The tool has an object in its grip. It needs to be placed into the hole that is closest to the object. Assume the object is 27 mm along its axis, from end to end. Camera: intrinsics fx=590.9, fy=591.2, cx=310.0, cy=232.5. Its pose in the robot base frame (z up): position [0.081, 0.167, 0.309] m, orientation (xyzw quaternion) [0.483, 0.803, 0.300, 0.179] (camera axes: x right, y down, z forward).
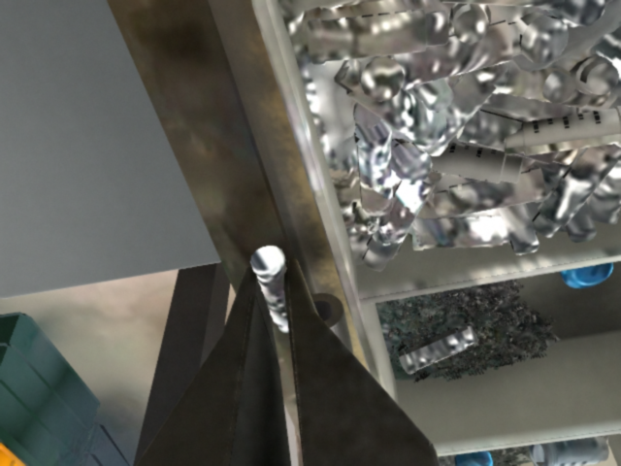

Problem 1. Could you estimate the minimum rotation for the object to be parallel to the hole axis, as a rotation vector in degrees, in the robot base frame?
[0, 0, 0]
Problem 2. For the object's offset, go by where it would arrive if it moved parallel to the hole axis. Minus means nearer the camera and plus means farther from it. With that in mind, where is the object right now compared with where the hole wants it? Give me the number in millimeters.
-6 mm
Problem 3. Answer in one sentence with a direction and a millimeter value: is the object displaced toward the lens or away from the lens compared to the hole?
It is displaced 6 mm toward the lens.
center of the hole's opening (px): (318, 311)
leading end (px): (289, 324)
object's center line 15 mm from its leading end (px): (277, 289)
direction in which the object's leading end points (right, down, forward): [0.19, 0.74, 0.65]
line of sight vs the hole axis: 42°
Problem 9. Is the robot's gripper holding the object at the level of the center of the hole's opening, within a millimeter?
no
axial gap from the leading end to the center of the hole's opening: 5 mm
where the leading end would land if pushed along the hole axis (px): (292, 335)
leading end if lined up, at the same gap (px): (315, 301)
